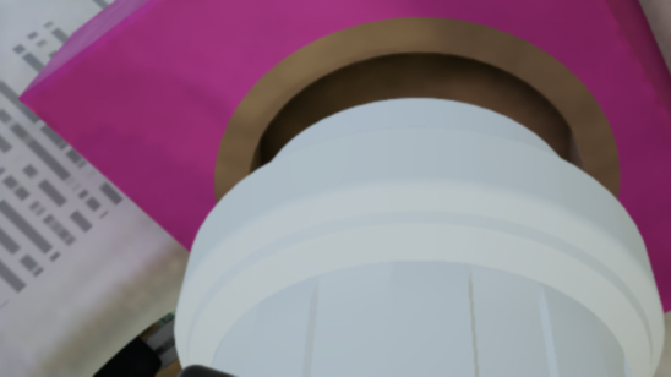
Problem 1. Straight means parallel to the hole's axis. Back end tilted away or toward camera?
away
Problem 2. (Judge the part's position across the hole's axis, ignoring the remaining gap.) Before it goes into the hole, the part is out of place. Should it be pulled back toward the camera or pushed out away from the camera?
Pulled back
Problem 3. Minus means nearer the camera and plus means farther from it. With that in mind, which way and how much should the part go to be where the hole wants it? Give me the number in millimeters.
-3 mm
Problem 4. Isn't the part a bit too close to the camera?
No
